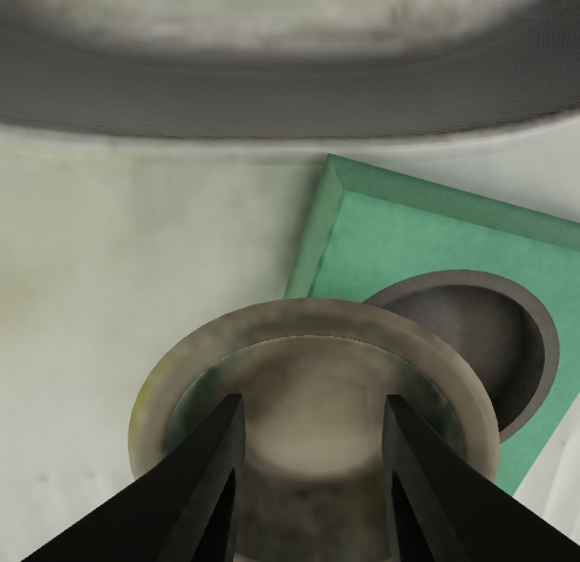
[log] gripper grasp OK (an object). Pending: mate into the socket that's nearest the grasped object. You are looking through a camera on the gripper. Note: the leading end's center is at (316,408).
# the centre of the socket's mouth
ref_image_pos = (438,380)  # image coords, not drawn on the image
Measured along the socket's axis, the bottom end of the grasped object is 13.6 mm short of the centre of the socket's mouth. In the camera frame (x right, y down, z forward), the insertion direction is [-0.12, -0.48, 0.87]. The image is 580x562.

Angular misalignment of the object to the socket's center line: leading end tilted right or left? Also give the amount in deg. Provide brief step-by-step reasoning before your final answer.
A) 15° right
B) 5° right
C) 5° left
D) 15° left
Leading end at (316,408)
10 mm back along its center line: (314,439)
If it were straight, that would be at (320,442)
The difference has a component of 4.5 px left
At about 4.97 px/mm, that's 4.5 / 4.97 = 0.9 mm
Its back end leans asin(0.9 / 10) = 5° that way, so its leading end points right
Answer: B
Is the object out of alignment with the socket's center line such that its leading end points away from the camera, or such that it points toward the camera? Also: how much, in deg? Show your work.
Leading end at (316,408)
10 mm back along its center line: (314,439)
If it were straight, that would be at (320,442)
The difference has a component of 4.2 px toward the camera
At about 3.69 px/mm, that's 4.2 / 3.69 = 1.1 mm
Its back end leans asin(1.1 / 10) = 6° that way, so its leading end points away from the camera
Answer: away, 6°
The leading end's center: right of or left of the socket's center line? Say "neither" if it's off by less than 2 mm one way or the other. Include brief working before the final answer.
Leading end at (316,408), socket at (438,380)
Gap along the axis ≈ 13.6 mm
Pushed straight in, it lands at (310,369)
Its miss has a component of 118.8 px left
Scale that way ≈ 4.11 px/mm
Offset = 118.8 / 4.11 = 28.9 mm
Answer: left
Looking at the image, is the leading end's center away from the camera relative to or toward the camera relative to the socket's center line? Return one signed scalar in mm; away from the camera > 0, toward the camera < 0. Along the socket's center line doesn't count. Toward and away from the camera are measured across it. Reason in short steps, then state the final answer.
Leading end at (316,408), socket at (438,380)
Gap along the axis ≈ 13.6 mm
Pushed straight in, it lands at (310,369)
Its miss has a component of 45.7 px toward the camera
Scale that way ≈ 3.19 px/mm
Offset = 45.7 / 3.19 = 14.3 mm
Answer: -14.3
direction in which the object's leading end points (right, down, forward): [0.00, -0.41, 0.91]
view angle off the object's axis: 37°
